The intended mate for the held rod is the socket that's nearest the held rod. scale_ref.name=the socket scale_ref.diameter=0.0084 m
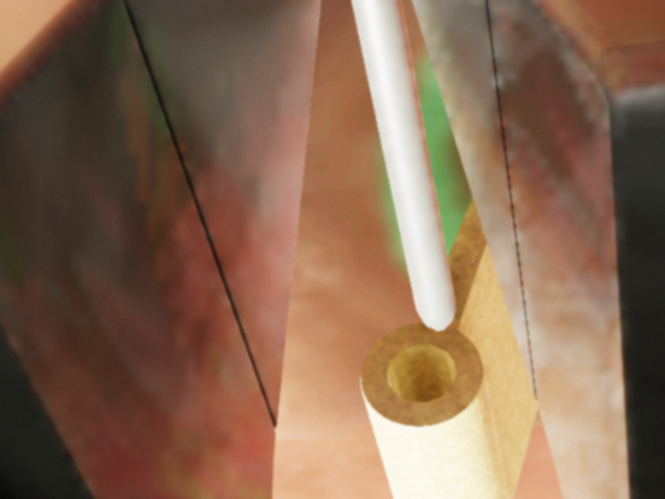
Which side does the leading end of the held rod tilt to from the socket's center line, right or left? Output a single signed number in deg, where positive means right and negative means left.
-1

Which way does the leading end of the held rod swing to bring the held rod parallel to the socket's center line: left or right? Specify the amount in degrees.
1° right

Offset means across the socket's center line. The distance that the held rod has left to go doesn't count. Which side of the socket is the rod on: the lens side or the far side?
the lens side

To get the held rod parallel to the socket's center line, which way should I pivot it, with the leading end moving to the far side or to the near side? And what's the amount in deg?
1° to the far side

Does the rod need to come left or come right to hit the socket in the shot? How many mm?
Left, 3.3 mm

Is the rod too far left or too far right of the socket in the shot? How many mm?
Right, 3.3 mm
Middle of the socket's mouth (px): [421, 372]
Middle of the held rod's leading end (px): [439, 325]
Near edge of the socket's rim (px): [427, 402]
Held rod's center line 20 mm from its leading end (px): [416, 207]
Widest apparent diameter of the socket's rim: 69 px
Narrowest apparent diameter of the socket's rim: 57 px
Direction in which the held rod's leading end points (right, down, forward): [0.21, 0.74, 0.64]
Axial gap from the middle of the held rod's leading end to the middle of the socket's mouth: 11.3 mm
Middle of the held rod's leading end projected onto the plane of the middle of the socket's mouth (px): [452, 382]
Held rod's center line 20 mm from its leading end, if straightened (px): [414, 210]
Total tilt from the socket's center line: 1°
